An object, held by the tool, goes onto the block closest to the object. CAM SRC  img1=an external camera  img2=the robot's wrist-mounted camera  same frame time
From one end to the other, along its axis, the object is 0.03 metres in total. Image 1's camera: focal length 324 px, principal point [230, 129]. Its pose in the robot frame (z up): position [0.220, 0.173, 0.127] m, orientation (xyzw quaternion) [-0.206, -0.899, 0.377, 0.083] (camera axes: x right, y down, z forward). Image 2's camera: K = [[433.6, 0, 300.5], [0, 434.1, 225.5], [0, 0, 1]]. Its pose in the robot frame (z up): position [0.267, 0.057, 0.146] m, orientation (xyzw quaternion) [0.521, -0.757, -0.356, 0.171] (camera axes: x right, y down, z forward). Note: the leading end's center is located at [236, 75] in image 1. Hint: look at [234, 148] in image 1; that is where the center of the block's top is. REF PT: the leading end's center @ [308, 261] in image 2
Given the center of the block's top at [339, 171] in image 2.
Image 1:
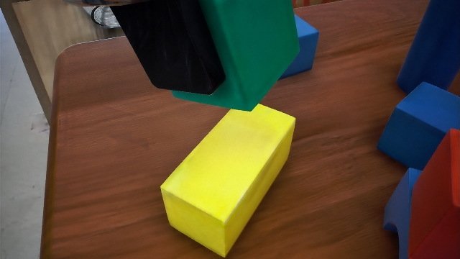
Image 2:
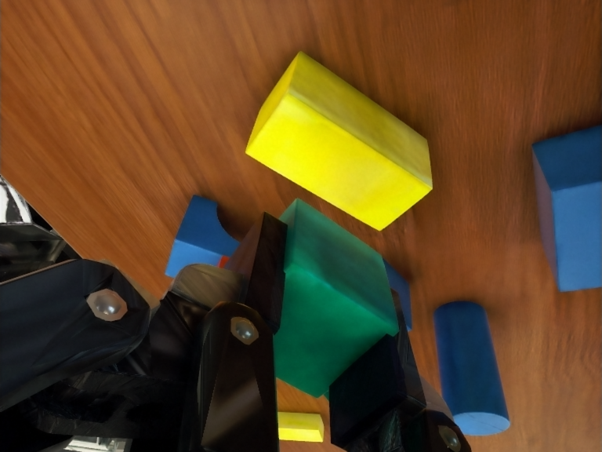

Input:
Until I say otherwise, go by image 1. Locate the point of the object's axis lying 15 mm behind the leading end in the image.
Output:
[221, 29]
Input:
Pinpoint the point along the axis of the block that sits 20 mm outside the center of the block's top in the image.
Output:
[235, 110]
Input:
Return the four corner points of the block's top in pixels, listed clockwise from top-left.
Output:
[241, 96], [297, 117], [224, 223], [158, 186]
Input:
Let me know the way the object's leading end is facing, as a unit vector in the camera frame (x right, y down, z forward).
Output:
[0.29, 0.73, 0.62]
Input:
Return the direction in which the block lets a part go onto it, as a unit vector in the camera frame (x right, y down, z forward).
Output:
[0.01, 0.71, 0.70]
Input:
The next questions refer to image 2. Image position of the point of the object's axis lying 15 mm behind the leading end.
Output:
[307, 295]
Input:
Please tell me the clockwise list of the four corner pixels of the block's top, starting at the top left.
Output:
[287, 92], [434, 189], [379, 232], [243, 153]
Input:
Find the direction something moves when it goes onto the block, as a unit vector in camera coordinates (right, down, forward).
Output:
[0.11, -0.72, 0.69]
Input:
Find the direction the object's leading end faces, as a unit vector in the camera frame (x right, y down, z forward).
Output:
[0.03, -0.50, 0.87]
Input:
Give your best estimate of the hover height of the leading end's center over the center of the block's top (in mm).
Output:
40
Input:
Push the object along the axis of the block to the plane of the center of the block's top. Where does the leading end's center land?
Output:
[320, 170]
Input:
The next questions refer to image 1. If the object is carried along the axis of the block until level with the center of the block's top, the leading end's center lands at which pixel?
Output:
[235, 161]
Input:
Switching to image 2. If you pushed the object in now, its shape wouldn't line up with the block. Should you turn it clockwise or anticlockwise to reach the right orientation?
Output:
Turn it anticlockwise.
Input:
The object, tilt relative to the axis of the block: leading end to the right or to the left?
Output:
left
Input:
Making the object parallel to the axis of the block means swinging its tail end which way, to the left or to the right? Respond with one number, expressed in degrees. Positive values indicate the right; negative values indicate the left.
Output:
-4
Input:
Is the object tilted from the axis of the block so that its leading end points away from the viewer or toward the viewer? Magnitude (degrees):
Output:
17° away
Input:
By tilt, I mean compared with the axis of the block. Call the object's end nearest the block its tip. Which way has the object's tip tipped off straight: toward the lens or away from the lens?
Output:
Away from the lens, by 17°.
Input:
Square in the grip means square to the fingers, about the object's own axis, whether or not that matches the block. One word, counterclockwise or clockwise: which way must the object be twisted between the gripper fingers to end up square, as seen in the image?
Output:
counterclockwise
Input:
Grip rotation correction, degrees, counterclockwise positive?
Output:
+2°
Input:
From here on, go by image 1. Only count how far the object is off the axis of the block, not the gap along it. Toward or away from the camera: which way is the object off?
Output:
Toward the camera
